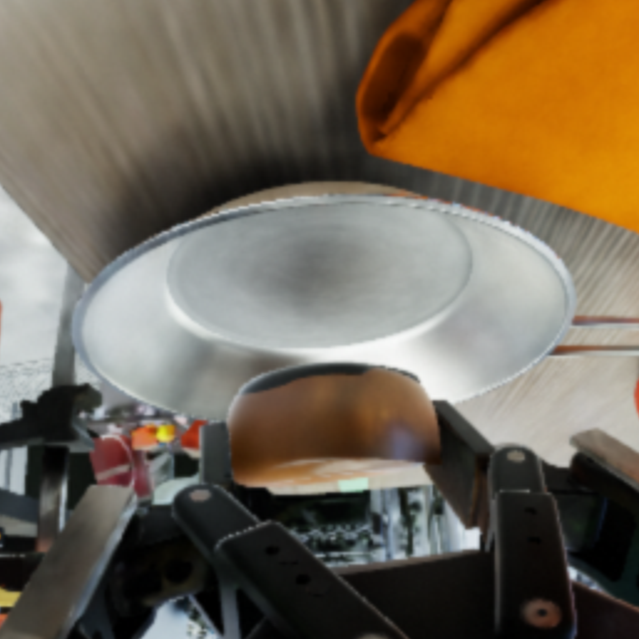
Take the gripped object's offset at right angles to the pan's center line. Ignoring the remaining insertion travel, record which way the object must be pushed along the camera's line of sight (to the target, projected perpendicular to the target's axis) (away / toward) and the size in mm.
Toward, 9.5 mm

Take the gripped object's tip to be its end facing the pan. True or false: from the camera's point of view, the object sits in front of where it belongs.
False

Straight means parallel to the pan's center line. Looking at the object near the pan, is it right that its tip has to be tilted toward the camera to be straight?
No
